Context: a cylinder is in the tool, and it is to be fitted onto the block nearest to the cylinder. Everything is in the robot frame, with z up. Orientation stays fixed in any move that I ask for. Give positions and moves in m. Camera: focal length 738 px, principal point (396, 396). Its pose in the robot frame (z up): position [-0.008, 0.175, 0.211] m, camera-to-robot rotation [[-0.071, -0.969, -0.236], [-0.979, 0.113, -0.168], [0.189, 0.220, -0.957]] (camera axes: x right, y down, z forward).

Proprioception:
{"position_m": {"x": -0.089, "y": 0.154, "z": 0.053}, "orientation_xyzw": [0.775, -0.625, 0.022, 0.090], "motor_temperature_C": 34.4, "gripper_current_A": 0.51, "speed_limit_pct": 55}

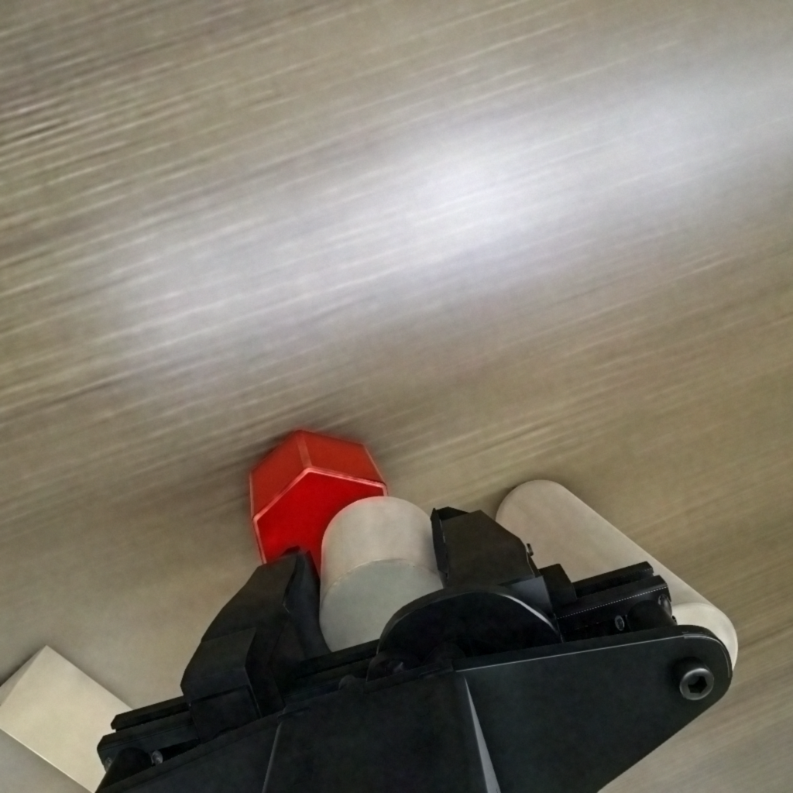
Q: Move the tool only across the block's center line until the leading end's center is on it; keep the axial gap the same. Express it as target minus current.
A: {"x": -0.005, "y": 0.012, "z": 0.000}
